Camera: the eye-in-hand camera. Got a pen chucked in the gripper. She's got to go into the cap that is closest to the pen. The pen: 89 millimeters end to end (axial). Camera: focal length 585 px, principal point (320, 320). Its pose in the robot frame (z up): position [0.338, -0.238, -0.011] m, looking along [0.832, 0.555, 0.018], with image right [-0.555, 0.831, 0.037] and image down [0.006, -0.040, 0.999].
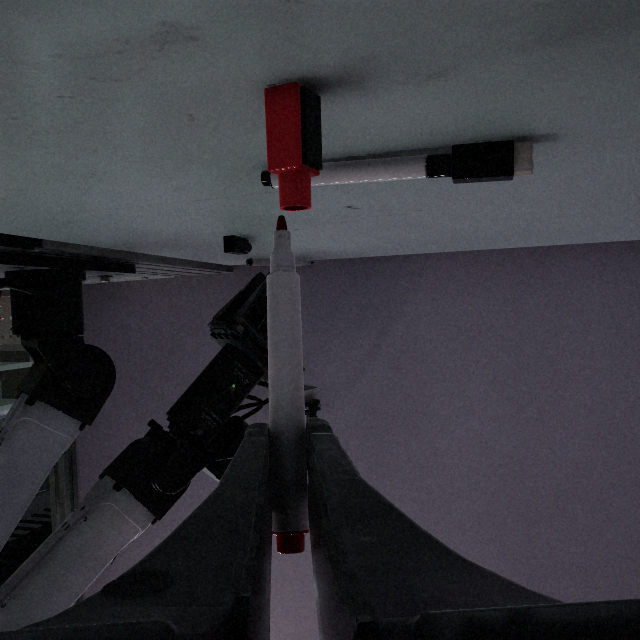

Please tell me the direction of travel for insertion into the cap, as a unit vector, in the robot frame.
[0.00, 0.00, -1.00]
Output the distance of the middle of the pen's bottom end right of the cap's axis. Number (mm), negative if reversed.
-4.1
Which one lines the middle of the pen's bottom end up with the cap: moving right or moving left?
Right
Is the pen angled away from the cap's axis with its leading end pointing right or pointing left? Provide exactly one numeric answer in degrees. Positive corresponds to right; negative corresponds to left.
0
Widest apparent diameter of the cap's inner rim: 26 px
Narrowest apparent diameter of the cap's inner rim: 5 px
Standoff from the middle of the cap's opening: 2.4 mm
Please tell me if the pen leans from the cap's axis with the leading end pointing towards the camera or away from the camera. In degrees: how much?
Away, 17°
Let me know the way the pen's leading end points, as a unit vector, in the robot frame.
[0.24, 0.15, -0.96]
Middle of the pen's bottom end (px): (281, 216)
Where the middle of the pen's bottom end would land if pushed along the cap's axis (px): (281, 207)
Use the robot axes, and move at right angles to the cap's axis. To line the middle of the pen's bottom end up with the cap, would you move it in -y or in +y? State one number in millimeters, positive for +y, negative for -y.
+4.5
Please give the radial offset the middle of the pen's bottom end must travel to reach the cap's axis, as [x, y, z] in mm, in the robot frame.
[-0.5, 4.5, 0.0]
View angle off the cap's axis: 80°
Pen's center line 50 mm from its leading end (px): (286, 391)
